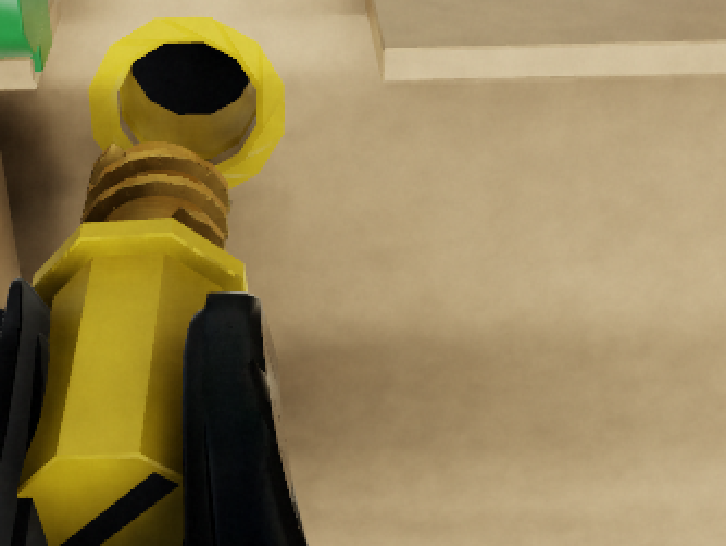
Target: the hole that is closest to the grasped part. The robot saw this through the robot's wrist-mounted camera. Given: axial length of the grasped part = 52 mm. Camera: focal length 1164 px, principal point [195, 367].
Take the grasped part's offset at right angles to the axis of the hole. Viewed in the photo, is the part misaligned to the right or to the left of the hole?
Left
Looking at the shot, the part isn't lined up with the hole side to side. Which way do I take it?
Right
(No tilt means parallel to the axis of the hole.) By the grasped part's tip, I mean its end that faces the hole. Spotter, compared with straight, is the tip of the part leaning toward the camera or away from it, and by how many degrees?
Toward the camera, 9°
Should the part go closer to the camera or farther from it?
Closer
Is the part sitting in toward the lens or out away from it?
out
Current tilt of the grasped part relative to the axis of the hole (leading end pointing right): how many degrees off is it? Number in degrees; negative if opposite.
1
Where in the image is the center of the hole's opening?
[186, 112]
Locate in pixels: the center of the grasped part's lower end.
[160, 185]
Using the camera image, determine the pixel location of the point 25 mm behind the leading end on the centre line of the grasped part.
[142, 322]
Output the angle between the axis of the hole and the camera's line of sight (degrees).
26°
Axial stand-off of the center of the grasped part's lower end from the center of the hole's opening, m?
0.0178 m
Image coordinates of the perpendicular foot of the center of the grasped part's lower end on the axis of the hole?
[181, 173]
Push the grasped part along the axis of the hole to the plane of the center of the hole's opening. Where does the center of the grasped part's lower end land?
[168, 123]
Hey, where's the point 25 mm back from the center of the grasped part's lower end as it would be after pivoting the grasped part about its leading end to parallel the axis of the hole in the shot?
[147, 295]
